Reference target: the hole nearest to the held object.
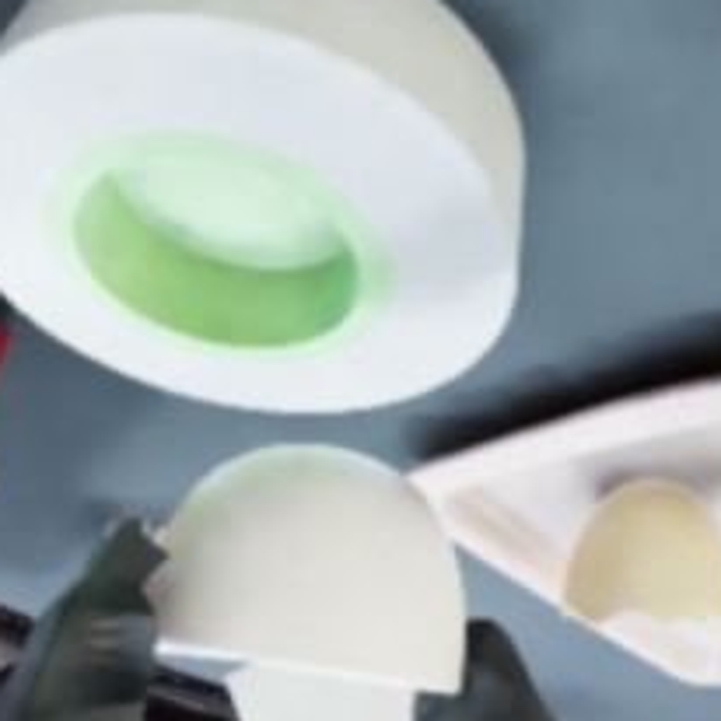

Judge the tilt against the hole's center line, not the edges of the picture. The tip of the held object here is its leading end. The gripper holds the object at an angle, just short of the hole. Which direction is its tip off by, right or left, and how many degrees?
Left, 3 degrees

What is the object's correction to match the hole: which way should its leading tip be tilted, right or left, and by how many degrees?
Right, 3 degrees

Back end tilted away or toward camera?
away

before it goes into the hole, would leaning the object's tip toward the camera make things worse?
yes

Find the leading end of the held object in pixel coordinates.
[330, 455]

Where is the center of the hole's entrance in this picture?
[212, 264]

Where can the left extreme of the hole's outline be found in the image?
[72, 231]

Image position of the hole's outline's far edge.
[203, 341]

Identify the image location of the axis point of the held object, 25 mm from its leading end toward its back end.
[295, 656]

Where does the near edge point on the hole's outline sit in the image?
[226, 163]

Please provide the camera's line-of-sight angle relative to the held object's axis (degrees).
75 degrees

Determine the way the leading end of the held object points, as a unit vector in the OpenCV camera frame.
[0.17, -0.95, 0.27]

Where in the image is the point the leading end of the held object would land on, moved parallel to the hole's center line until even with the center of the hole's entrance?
[361, 302]
